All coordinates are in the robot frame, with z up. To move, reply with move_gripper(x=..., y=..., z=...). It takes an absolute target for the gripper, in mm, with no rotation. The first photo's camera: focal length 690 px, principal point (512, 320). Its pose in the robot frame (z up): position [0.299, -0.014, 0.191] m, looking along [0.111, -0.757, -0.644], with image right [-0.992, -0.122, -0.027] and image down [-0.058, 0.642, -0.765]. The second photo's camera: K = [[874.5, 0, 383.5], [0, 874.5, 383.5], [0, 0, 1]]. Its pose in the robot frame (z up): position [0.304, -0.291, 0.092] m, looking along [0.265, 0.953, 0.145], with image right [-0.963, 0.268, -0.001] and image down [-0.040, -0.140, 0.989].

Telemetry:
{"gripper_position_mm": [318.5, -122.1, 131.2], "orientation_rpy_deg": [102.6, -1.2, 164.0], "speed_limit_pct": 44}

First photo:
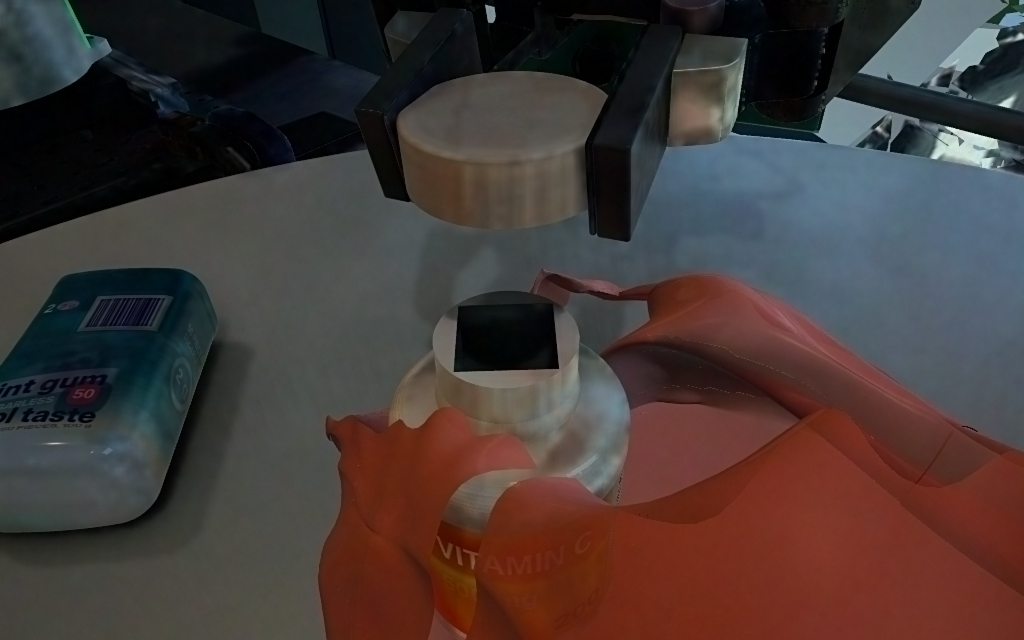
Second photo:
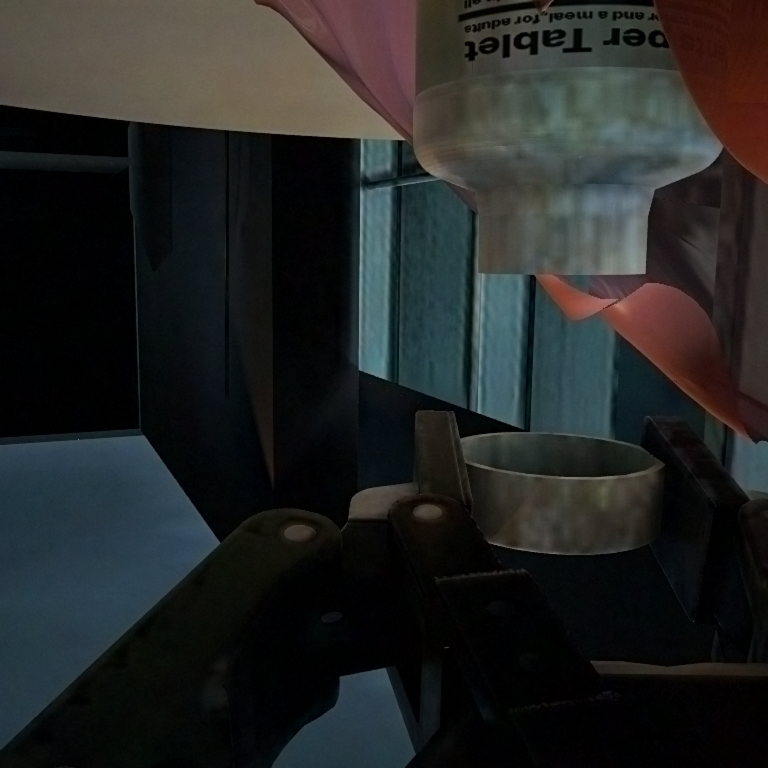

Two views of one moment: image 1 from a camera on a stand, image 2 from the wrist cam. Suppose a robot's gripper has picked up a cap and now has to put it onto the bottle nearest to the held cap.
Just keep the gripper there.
move_gripper(x=318.5, y=-122.1, z=131.2)
